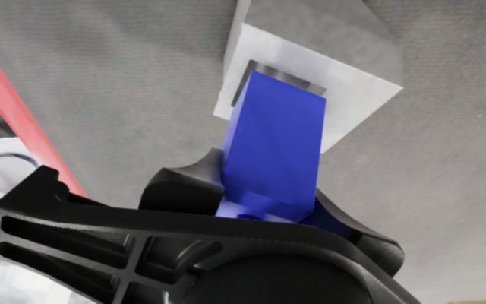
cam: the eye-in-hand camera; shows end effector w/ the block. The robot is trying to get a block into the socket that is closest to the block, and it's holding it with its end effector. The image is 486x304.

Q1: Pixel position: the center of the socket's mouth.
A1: (274, 98)

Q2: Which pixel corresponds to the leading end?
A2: (275, 103)

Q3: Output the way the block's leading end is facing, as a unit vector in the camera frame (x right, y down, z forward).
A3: [0.22, -0.86, 0.46]

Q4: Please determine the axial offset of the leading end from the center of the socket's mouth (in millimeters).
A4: 3.5 mm

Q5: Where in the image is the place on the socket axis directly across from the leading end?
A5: (273, 102)

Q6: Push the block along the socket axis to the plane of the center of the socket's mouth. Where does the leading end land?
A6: (276, 99)

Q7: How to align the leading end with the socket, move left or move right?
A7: Left

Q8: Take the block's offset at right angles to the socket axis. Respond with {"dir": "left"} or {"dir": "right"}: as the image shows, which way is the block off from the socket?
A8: {"dir": "right"}
